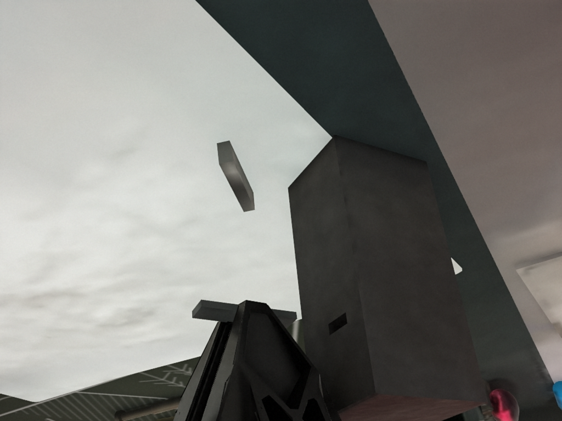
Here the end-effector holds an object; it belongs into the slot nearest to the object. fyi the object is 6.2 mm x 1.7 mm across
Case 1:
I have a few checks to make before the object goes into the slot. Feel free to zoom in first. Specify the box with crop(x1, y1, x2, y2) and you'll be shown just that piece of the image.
crop(150, 201, 370, 421)
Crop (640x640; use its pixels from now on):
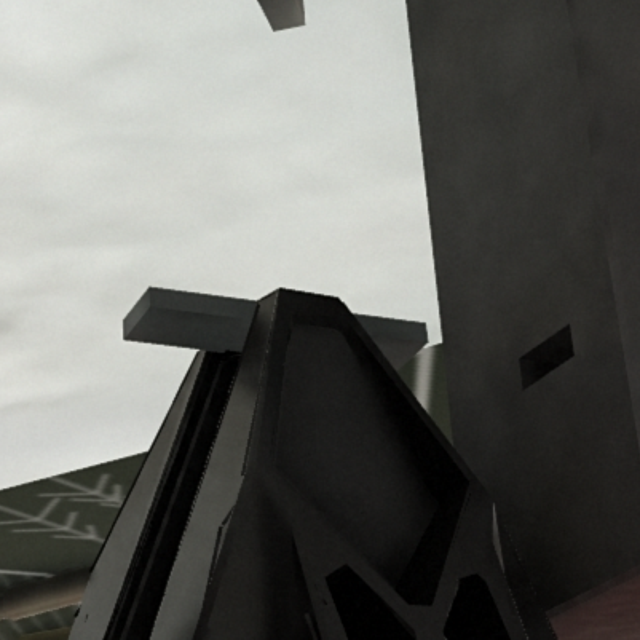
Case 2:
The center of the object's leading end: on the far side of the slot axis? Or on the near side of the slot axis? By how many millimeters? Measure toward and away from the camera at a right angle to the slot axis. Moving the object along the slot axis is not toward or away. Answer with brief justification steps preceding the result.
Leading end at [411, 348], slot at [545, 357]
Gap along the axis ≈ 5.7 mm
Pushed straight in, it lands at [473, 356]
Its miss has a component of 71.8 px to the far side
Scale that way ≈ 6.87 px/mm
Offset = 71.8 / 6.87 = 10.5 mm
=> 10.5 mm to the far side
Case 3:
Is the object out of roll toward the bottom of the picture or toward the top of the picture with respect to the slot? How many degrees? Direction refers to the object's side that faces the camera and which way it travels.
2° up
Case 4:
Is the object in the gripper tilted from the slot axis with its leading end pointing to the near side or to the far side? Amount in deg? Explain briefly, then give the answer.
If it were straight, the object would be seen about 61° from end-on
It's seen about 60° from end-on
Its tail end leans 61 - 60 = 1° to the near side, so its leading end points to the far side
=> 1° to the far side
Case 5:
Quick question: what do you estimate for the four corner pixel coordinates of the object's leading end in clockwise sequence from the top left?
[391, 354], [429, 322], [432, 343], [394, 373]
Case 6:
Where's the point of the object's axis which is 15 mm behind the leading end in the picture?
[238, 327]
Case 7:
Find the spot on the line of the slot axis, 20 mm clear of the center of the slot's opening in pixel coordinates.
[307, 325]
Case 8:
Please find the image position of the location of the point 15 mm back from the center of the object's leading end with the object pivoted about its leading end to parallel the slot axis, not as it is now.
[237, 325]
